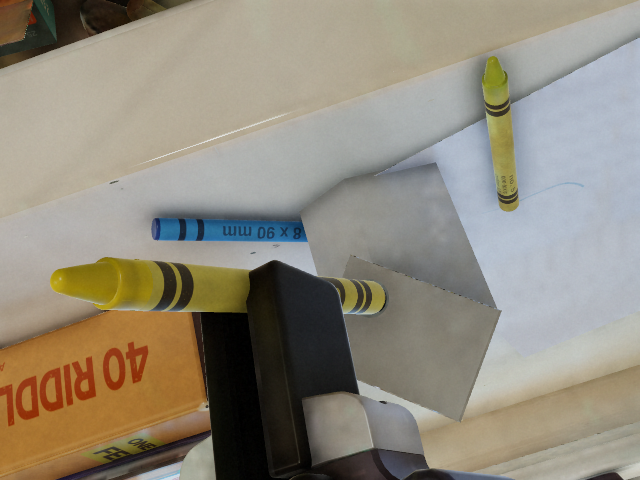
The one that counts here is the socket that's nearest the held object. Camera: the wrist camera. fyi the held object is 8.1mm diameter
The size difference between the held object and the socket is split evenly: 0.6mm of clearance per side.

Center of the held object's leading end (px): (371, 297)
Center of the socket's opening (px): (369, 298)
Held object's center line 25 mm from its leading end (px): (315, 294)
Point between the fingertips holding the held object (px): (269, 291)
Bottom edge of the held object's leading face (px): (371, 314)
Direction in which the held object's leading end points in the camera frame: [0.55, 0.09, 0.83]
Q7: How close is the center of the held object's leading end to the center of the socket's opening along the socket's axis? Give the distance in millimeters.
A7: Hard to tell when looking along the axis: probably 14 to 35 mm. A side view would settle it.
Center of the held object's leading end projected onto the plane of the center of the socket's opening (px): (383, 298)
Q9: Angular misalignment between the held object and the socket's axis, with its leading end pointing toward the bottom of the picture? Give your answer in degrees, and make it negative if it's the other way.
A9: 1
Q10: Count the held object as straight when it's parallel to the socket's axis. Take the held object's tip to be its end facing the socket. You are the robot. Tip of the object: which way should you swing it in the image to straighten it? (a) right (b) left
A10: b
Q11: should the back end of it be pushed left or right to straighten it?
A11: right
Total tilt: 21°
